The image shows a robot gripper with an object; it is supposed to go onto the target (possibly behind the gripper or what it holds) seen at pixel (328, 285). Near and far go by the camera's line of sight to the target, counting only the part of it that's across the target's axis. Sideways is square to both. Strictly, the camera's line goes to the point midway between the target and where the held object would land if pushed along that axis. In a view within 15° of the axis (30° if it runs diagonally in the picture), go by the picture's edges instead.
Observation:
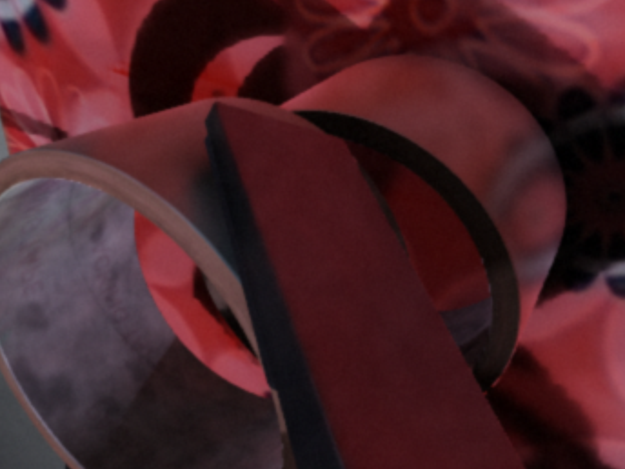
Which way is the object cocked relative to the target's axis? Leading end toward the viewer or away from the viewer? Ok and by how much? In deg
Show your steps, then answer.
Leading end at (246, 274)
30 mm back along its center line: (168, 331)
If it were straight, that would be at (167, 342)
The difference has a component of 7.7 px toward the viewer
At about 2.44 px/mm, that's 7.7 / 2.44 = 3.2 mm
Its rear end leans asin(3.2 / 30) = 6° that way, so its leading end points away from the viewer
Answer: Away, 6°
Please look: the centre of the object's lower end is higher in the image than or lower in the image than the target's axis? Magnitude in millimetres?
Higher, 16.4 mm
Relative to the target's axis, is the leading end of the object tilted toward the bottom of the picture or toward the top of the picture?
Down
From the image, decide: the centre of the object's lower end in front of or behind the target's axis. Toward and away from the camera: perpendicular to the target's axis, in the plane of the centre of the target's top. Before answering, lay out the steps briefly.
Leading end at (246, 274), target at (328, 285)
Gap along the axis ≈ 9.1 mm
Pushed straight on, it lands at (265, 257)
Its miss has a component of 24.8 px away from the viewer
Scale that way ≈ 2.79 px/mm
Offset = 24.8 / 2.79 = 8.9 mm
Answer: Behind
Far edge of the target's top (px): (249, 353)
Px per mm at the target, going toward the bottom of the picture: 4.0
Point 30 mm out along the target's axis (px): (262, 357)
